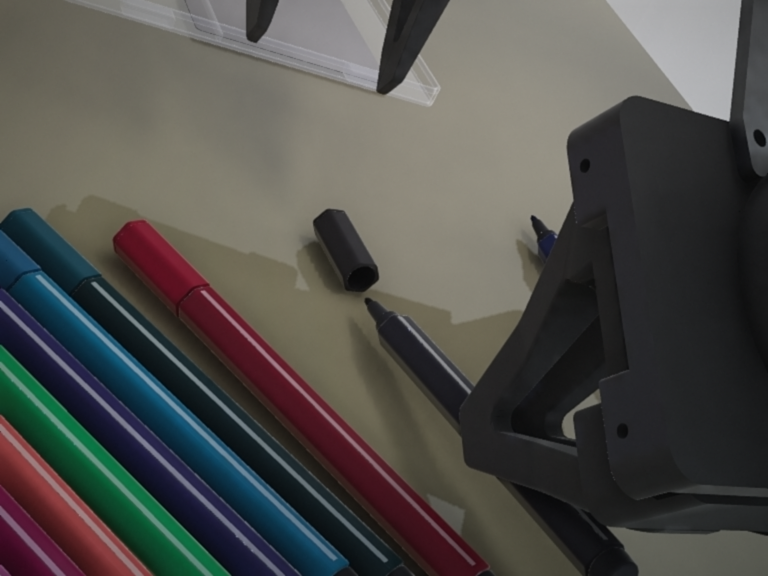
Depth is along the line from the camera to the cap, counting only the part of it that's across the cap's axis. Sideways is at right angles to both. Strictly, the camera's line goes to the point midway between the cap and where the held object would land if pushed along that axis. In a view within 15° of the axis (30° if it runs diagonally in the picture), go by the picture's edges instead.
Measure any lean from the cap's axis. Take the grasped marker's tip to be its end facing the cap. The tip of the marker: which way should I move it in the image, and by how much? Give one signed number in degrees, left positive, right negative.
-8.3°
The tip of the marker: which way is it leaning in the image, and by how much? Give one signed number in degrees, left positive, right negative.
8.3°
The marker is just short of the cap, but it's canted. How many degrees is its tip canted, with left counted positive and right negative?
+8.3°
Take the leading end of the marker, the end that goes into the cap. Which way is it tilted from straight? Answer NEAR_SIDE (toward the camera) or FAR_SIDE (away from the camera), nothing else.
FAR_SIDE
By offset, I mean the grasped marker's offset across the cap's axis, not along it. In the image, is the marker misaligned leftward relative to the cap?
Yes
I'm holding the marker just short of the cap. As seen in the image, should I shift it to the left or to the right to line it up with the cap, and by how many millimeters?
To the right, 1.8 mm
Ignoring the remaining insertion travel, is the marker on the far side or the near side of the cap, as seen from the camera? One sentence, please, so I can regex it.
It is on the near side.
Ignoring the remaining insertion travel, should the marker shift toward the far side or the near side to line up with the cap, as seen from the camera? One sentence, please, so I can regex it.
It should shift toward the far side.
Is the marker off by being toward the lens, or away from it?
Toward the lens, 2.3 mm.
